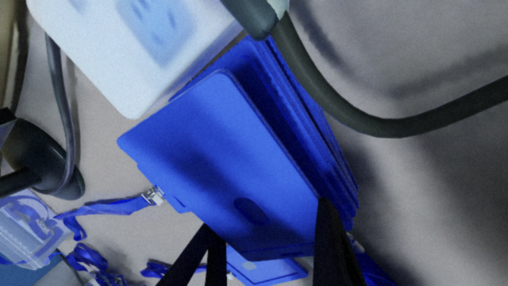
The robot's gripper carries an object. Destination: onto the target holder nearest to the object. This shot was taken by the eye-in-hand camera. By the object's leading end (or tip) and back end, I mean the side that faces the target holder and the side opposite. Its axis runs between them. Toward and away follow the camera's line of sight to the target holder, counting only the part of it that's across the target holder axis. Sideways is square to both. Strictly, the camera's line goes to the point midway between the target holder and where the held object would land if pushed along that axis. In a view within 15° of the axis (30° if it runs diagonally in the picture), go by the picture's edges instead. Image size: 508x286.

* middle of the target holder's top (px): (255, 170)
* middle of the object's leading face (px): (242, 192)
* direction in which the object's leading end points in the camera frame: [0.22, -0.61, 0.76]
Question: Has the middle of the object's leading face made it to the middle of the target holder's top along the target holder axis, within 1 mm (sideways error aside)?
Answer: no
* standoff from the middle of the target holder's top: 21.4 mm
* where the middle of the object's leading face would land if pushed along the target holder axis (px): (258, 166)
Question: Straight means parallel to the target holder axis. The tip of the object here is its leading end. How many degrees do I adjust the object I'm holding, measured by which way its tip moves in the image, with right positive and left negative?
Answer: 11°
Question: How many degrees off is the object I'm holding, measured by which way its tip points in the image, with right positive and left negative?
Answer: -11°
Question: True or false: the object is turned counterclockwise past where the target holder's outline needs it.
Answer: False
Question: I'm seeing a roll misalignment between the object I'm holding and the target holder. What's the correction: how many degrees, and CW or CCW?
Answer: 3° CCW
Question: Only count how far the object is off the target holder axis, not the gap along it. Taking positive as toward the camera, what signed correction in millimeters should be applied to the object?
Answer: -4.1 mm
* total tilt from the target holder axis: 11°
